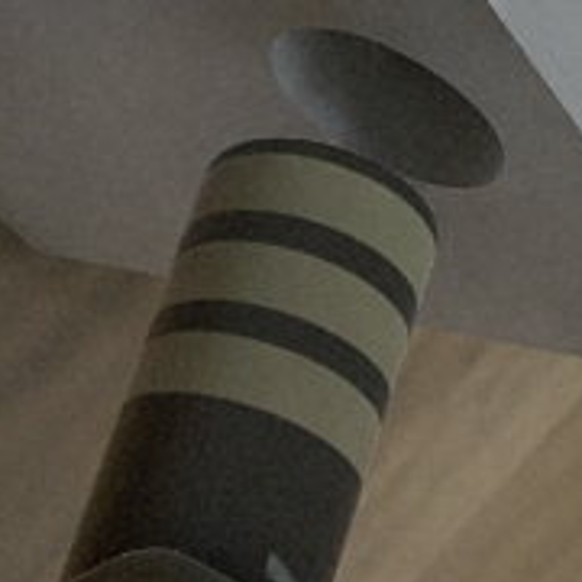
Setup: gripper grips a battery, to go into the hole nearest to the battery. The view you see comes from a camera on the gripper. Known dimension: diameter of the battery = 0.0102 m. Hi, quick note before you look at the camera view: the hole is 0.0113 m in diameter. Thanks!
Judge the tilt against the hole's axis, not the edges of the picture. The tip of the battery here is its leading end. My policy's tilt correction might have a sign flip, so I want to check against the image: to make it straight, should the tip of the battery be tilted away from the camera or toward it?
The tip should be tilted toward the camera.
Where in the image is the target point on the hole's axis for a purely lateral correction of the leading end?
(331, 207)
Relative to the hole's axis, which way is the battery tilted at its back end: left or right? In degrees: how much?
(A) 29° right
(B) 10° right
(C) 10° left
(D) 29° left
B
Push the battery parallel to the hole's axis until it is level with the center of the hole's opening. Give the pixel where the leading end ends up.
(385, 85)
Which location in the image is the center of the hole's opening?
(385, 110)
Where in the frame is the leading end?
(329, 184)
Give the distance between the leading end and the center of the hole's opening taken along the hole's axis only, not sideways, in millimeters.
5.0 mm
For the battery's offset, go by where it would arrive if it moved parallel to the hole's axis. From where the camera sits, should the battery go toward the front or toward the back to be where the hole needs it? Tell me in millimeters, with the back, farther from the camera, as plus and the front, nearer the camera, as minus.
+2.3 mm
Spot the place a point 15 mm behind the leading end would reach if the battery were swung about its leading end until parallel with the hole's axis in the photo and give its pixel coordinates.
(156, 491)
